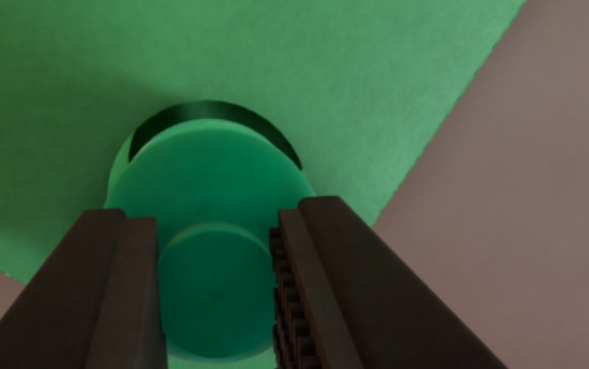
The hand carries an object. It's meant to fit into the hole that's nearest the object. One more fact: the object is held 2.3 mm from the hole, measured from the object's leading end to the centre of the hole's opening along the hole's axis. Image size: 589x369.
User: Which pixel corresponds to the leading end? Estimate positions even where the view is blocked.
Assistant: [208, 211]
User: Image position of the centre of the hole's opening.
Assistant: [207, 203]
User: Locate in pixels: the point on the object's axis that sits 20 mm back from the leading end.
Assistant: [212, 246]
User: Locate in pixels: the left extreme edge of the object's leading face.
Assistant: [117, 211]
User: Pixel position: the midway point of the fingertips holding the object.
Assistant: [217, 316]
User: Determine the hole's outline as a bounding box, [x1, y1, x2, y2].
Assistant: [107, 100, 307, 299]
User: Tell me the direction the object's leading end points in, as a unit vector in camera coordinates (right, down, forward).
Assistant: [-0.03, -0.36, 0.93]
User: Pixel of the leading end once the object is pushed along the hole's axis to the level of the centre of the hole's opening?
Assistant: [209, 207]
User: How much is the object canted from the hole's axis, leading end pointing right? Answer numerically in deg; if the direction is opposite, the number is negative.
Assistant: -3.6
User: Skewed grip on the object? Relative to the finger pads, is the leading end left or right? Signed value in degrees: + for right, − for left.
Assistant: -0.5
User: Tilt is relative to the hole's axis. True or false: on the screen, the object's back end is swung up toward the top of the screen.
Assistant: True
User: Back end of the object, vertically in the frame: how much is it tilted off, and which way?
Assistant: 1.6°, up
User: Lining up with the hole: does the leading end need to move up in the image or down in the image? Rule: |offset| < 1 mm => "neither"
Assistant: neither
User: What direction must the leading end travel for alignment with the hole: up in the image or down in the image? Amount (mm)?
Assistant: 0 mm
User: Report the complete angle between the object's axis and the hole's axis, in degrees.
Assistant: 3.9
